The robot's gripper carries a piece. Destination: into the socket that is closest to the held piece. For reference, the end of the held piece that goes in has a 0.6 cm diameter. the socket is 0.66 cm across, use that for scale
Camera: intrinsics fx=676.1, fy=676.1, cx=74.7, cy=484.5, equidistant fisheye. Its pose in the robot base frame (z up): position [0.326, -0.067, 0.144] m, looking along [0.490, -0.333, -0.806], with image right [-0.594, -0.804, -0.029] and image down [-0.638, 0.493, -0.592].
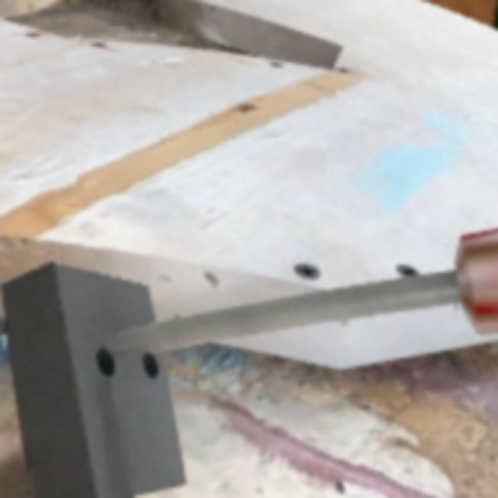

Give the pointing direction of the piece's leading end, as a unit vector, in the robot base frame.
[0.71, 0.54, -0.45]
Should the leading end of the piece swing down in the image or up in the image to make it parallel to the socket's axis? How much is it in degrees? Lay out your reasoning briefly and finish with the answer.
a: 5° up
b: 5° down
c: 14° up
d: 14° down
Leading end at [107, 347]
50 mm back along its center line: [342, 303]
If it were straight, that would be at [332, 280]
The difference has a component of 25.3 px down in the image
At about 5.55 px/mm, that's 25.3 / 5.55 = 4.6 mm
Its rear end leans asin(4.6 / 50) = 5° that way, so its leading end points up in the image
So: b
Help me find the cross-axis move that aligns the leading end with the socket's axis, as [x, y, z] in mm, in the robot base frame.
[-1.6, -1.1, -2.9]
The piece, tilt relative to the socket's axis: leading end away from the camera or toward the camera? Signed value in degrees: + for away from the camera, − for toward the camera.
-5
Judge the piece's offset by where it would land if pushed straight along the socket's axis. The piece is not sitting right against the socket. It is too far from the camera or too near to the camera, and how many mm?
Too near to the camera, by 1.8 mm.
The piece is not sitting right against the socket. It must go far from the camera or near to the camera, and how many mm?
Far from the camera, by 1.8 mm.
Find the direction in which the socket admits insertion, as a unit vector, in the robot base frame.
[0.67, 0.48, -0.56]
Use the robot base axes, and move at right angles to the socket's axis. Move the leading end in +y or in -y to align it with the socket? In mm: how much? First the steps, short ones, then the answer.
Move down in the image ≈ 3.0 mm, along [-0.70, 0.16, -0.70]
Move away from the camera ≈ 1.8 mm, along [0.25, -0.86, -0.45]
y: 3.0 × 0.16 + 1.8 × -0.86 = -1.1 mm
So: 1.1 mm -y
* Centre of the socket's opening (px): [106, 362]
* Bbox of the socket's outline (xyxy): [96, 347, 115, 377]
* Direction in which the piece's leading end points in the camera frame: [-0.84, 0.08, 0.53]
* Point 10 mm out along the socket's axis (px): [144, 350]
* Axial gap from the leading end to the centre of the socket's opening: 2.6 mm
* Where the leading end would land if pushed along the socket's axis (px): [97, 350]
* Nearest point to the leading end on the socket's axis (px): [115, 359]
